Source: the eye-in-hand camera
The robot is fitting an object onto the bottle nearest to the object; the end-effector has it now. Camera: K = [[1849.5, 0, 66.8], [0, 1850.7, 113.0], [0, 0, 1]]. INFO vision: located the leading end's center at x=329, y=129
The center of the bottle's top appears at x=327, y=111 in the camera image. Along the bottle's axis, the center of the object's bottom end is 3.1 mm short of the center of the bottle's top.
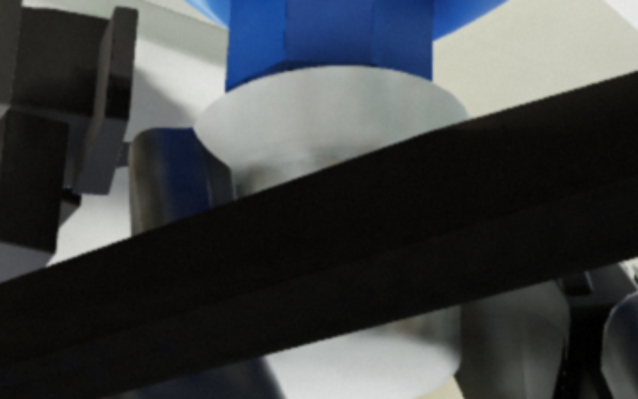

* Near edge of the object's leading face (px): x=332, y=61
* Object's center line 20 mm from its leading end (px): x=347, y=337
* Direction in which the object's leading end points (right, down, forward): [-0.01, -0.88, 0.47]
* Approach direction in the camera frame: [0.10, -0.88, 0.46]
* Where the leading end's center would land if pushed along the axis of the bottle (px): x=330, y=99
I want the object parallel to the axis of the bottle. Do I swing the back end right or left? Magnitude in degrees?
Left, 6°
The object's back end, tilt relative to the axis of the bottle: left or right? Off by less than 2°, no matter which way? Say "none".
Right
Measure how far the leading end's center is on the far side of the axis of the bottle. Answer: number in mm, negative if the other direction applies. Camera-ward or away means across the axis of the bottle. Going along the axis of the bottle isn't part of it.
-2.4
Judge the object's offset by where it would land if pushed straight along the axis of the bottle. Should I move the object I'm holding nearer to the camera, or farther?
I should move it farther.
